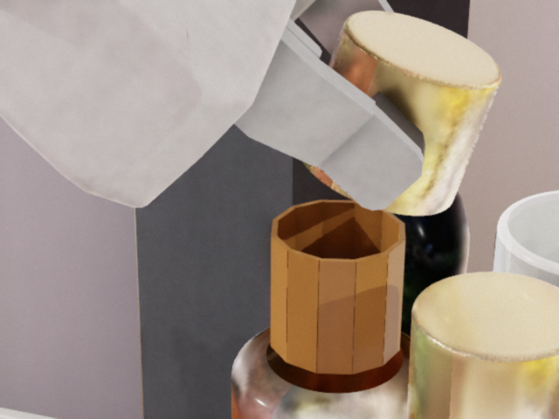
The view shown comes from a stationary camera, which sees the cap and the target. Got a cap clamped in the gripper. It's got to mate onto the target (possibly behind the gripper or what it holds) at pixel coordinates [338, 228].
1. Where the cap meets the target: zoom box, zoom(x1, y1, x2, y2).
zoom(249, 60, 559, 370)
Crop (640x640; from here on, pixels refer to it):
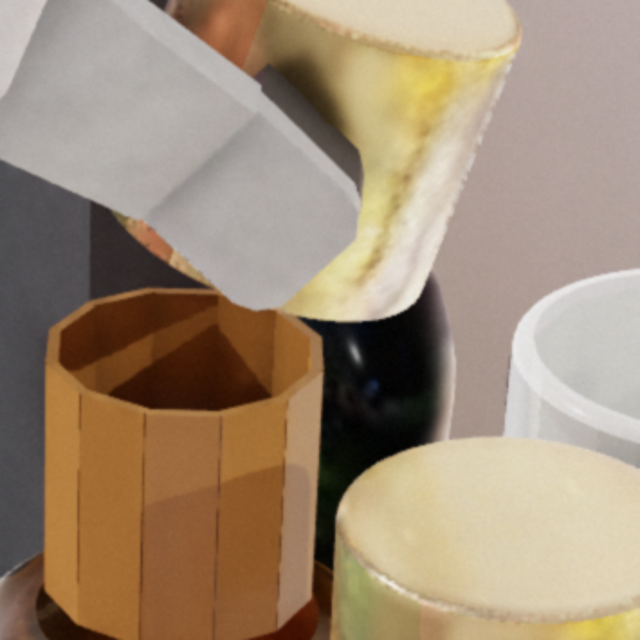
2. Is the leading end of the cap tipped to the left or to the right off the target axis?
Left
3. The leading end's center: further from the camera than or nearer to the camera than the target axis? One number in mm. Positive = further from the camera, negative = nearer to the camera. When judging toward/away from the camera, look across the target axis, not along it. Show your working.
Leading end at (262, 231), target at (184, 348)
Gap along the axis ≈ 16.2 mm
Pushed straight on, it lands at (257, 353)
Its miss has a component of 2.6 px nearer to the camera
Scale that way ≈ 3.75 px/mm
Offset = 2.6 / 3.75 = 0.7 mm
Answer: -0.7
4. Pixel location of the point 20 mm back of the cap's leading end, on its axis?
(318, 83)
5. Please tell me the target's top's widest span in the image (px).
279
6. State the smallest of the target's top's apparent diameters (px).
126
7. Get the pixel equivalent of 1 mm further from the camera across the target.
3.7
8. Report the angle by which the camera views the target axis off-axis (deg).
63
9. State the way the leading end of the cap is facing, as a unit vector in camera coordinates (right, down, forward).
[-0.29, 0.84, 0.45]
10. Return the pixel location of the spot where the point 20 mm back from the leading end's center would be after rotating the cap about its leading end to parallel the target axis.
(269, 74)
